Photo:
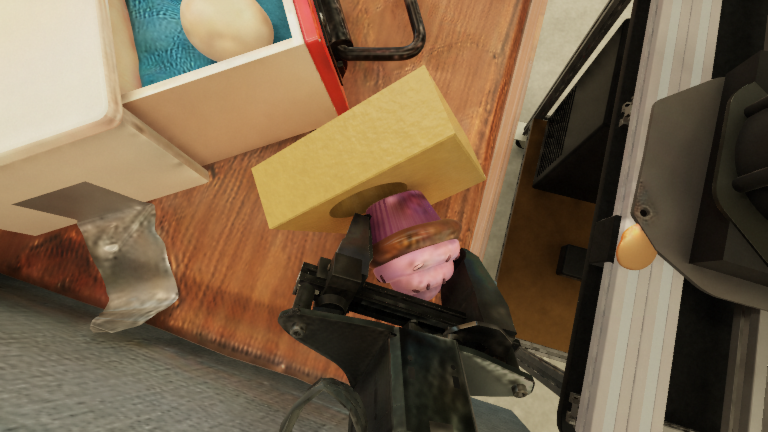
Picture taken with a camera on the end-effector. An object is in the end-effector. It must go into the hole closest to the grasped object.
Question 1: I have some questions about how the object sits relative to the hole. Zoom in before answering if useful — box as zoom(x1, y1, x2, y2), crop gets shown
zoom(250, 120, 440, 310)
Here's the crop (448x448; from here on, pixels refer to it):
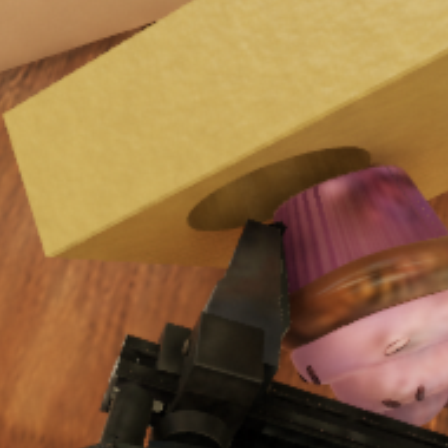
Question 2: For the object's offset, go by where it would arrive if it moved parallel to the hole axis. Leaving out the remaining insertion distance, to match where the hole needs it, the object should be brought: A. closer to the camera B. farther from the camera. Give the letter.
A
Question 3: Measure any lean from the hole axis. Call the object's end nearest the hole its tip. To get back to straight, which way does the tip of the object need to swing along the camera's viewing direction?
Away from the camera
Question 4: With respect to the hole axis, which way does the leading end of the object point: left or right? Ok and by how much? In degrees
right, 1°
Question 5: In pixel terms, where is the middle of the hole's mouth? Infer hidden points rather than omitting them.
(280, 191)
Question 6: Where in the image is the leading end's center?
(337, 191)
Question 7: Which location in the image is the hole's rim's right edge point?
(371, 156)
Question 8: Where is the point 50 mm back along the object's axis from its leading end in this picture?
(417, 411)
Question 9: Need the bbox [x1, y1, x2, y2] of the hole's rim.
[186, 146, 371, 231]
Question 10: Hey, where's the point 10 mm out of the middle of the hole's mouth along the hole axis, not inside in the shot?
(297, 236)
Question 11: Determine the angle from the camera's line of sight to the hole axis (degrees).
75°
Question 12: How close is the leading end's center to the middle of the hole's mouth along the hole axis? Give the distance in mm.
1 mm
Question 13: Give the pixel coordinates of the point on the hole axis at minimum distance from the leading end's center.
(281, 195)
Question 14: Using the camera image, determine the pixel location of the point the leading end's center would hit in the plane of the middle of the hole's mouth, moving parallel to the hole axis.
(336, 187)
